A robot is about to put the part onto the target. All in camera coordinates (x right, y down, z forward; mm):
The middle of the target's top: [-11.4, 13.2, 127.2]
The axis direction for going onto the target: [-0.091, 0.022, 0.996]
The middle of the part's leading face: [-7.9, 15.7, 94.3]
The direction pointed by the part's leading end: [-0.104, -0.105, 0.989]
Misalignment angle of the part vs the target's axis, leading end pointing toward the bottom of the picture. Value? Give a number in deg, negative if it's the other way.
-7.3
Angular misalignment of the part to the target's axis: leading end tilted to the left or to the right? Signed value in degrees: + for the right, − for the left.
-0.8
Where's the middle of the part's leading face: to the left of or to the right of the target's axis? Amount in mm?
Right, 0.5 mm
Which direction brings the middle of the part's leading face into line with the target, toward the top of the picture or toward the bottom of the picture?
Up
